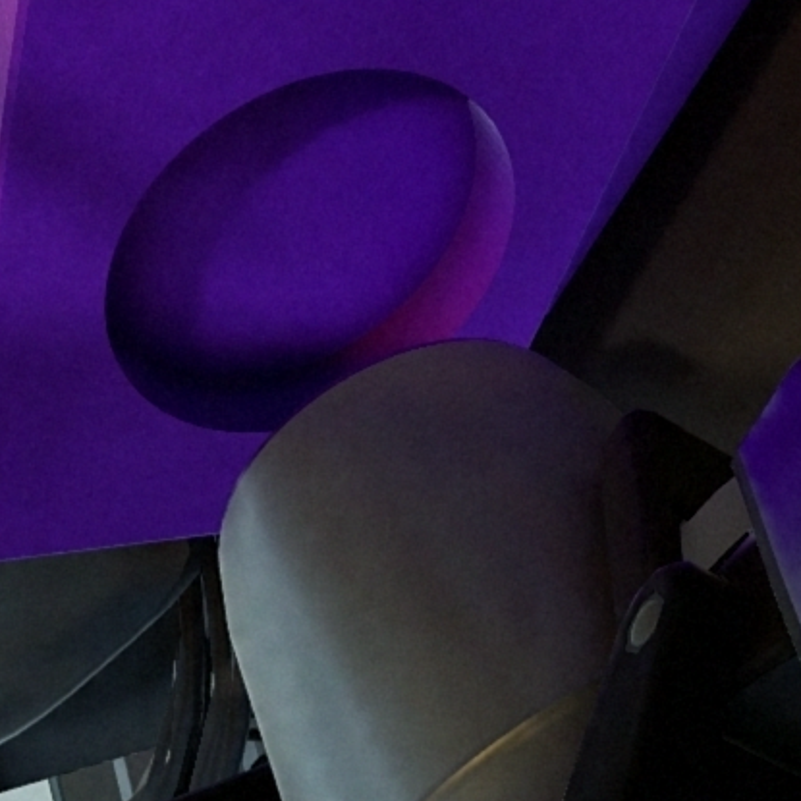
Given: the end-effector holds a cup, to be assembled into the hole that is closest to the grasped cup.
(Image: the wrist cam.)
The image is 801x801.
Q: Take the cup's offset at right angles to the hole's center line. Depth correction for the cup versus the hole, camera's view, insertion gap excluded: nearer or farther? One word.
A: nearer
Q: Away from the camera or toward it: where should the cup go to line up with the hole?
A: Toward it
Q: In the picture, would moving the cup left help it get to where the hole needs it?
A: No
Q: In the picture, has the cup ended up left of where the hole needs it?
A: Yes
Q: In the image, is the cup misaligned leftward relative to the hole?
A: Yes
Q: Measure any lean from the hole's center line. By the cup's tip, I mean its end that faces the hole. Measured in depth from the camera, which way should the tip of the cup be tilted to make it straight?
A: Toward the camera
